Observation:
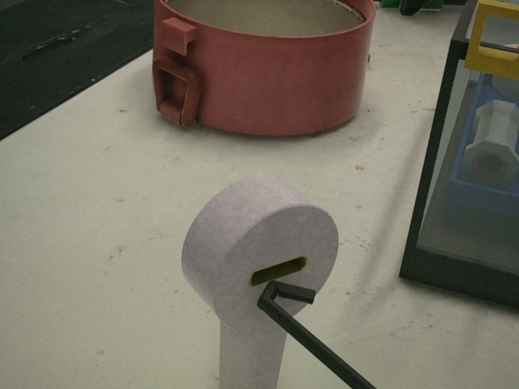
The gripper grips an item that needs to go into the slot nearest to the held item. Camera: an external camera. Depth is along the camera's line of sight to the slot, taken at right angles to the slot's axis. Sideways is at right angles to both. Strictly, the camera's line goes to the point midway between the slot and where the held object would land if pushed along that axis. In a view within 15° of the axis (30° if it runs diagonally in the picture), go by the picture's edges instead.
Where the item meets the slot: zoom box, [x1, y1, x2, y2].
[130, 99, 420, 389]
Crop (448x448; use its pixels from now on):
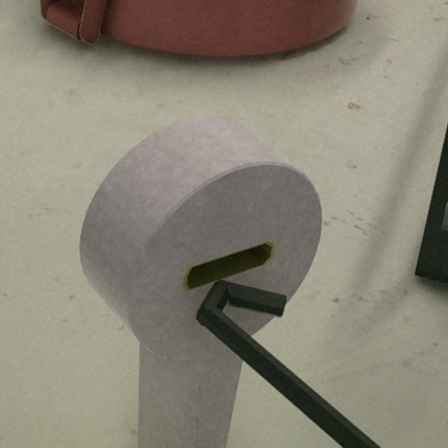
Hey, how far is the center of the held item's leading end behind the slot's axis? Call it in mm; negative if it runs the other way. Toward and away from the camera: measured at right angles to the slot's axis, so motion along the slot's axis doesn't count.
-4.5
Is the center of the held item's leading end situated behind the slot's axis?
no
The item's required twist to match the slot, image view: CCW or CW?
CCW
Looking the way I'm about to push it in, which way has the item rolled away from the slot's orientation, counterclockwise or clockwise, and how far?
Clockwise, 6°.
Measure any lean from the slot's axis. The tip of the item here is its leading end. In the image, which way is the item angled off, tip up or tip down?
Tip down
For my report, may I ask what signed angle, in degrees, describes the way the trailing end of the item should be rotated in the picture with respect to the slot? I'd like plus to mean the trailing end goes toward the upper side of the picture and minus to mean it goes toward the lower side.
-4°
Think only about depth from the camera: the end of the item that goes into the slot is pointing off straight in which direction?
Toward the camera
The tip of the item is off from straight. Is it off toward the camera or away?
toward
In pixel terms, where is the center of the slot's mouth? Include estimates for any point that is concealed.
(230, 265)
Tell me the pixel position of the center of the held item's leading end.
(213, 286)
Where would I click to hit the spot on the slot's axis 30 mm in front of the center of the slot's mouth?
(314, 347)
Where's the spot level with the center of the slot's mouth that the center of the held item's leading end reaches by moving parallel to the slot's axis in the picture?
(202, 274)
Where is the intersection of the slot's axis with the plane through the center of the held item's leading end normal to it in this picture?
(241, 276)
